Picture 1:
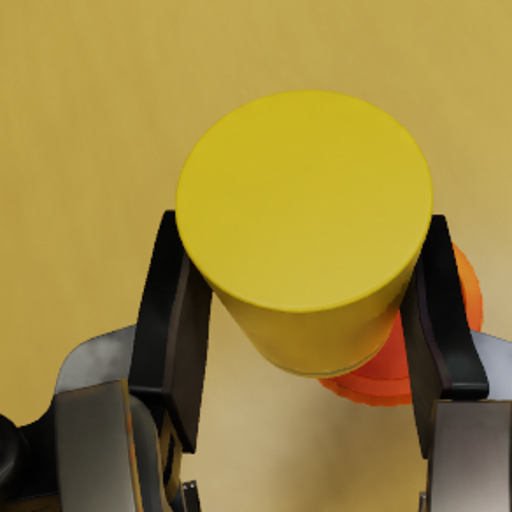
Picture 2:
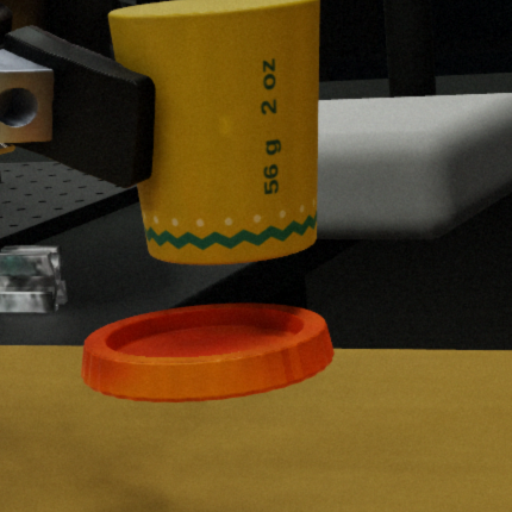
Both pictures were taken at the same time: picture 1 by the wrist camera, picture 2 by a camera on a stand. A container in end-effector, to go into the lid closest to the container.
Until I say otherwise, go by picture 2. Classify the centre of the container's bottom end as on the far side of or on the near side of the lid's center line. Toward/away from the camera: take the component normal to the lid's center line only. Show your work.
Picture 2: bottom at x=232, y=245, lid at x=204, y=330
Picture 1: bottom at x=318, y=305, lid at x=386, y=301
Let g be the gap along the axis, d the offset away from picture 2's camera, and s the offset to the right in picture 2
s ≈ 7.1 mm
In picture 2 it looks 16.8 mm out along the axis: 0.97 g + 0.23 d = 16.8
In picture 1 it looks -1.7 mm out along the axis: 0.36 g - 0.72 d + 0.59 s = -1.7
Solving: g = 13.8 mm, d = 15.1 mm
Answer: Far side

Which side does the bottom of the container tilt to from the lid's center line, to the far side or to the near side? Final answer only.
Far side
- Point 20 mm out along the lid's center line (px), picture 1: x=388, y=269
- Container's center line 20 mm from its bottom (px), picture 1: x=313, y=266
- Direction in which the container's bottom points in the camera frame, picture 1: [-0.02, 0.59, 0.81]
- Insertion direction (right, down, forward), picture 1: [0.00, 0.57, 0.82]
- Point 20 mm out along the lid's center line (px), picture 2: x=195, y=231
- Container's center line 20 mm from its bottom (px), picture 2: x=224, y=148
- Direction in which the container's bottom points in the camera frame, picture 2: [0.08, 0.97, 0.25]
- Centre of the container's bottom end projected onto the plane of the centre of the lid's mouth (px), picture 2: x=238, y=311
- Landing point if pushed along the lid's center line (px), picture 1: x=322, y=325

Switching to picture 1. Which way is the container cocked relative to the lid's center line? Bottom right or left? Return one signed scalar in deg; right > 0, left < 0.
-1

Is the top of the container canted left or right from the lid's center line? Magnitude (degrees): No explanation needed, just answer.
1 degree right
